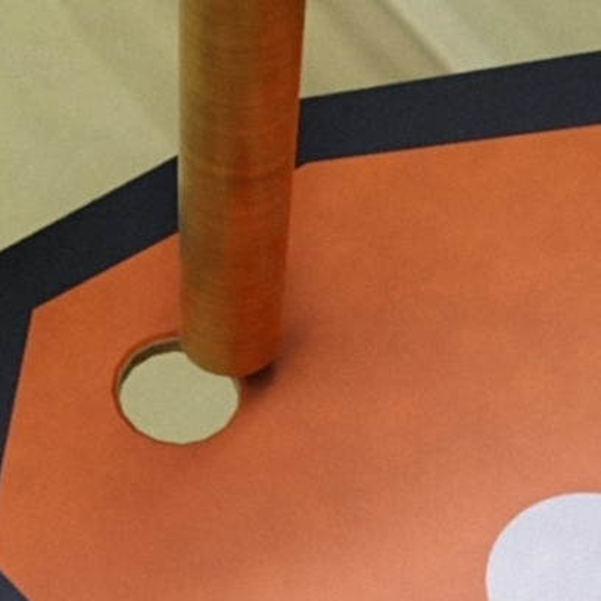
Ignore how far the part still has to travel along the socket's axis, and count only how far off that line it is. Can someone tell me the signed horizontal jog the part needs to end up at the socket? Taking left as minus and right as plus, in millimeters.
-3.9 mm
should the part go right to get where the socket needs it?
no
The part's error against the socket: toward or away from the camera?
Away
